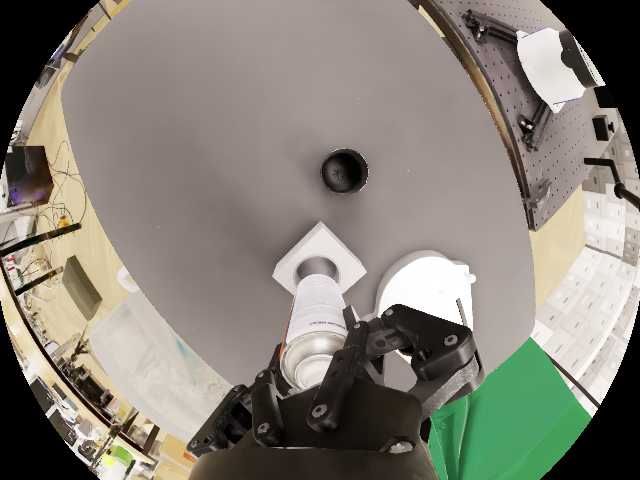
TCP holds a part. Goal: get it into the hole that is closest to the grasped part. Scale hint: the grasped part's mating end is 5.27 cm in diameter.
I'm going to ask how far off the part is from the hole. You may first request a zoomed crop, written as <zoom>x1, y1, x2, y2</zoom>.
<zoom>190, 210, 460, 480</zoom>
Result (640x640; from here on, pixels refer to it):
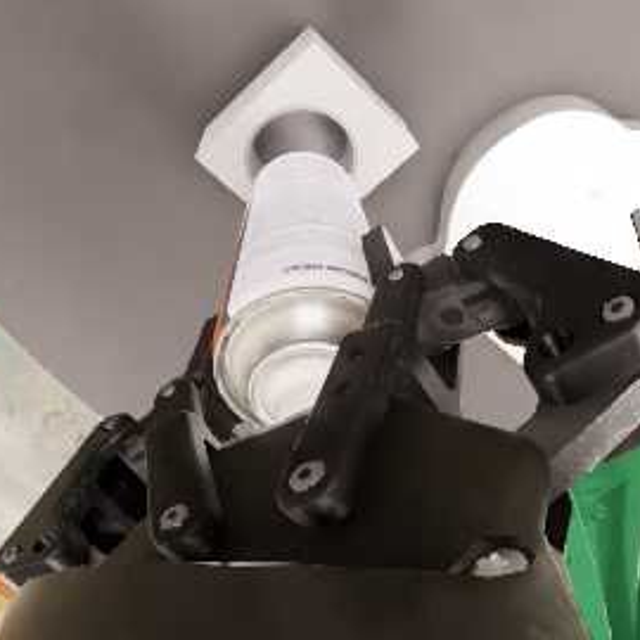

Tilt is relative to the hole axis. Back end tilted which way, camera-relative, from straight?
Toward the camera.

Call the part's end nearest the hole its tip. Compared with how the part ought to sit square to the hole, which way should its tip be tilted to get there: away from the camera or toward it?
Toward it

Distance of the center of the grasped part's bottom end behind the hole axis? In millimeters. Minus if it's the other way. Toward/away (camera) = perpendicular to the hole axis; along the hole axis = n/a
17.6

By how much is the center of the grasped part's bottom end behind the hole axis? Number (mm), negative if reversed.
17.6

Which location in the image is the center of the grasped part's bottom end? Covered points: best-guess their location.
(302, 200)

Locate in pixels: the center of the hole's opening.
(301, 159)

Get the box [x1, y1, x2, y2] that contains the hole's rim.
[249, 109, 354, 205]

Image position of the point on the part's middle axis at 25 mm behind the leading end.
(303, 217)

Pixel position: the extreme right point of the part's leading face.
(354, 196)

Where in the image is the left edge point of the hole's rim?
(249, 162)

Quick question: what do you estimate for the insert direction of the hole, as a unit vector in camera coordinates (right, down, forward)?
[-0.04, -0.25, 0.97]

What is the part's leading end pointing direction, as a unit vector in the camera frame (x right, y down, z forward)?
[-0.02, -0.09, 1.00]

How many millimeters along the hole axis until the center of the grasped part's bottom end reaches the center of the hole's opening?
Unclear from this far: roughly 5 to 34 mm. A closer look would settle it.

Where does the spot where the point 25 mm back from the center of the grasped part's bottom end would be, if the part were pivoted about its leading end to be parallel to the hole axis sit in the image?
(304, 225)

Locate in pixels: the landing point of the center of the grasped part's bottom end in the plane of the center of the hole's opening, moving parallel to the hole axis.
(302, 190)
